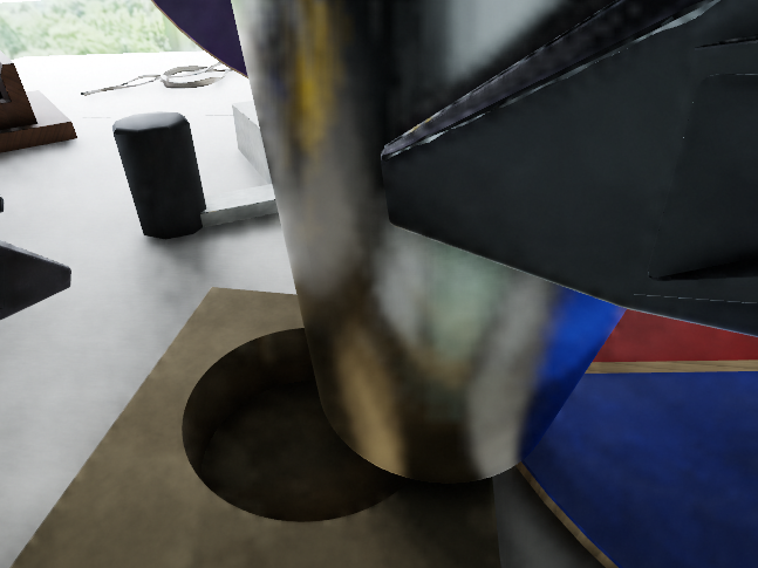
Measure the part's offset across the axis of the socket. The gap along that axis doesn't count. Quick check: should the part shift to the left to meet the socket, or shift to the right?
It should shift to the left.
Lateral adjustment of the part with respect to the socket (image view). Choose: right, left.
Left
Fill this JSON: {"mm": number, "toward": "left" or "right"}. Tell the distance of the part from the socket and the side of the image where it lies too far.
{"mm": 24, "toward": "right"}
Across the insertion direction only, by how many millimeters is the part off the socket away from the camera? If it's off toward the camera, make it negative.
+4 mm
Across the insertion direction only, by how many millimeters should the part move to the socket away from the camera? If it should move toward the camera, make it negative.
-4 mm
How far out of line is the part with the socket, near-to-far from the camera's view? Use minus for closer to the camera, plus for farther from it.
+4 mm
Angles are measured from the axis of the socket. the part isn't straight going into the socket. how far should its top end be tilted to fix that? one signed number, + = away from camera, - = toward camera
+4°
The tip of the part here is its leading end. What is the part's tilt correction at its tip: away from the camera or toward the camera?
The tip needs 4° toward the camera.
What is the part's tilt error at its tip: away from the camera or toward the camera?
The tip is off by 4° away from the camera.
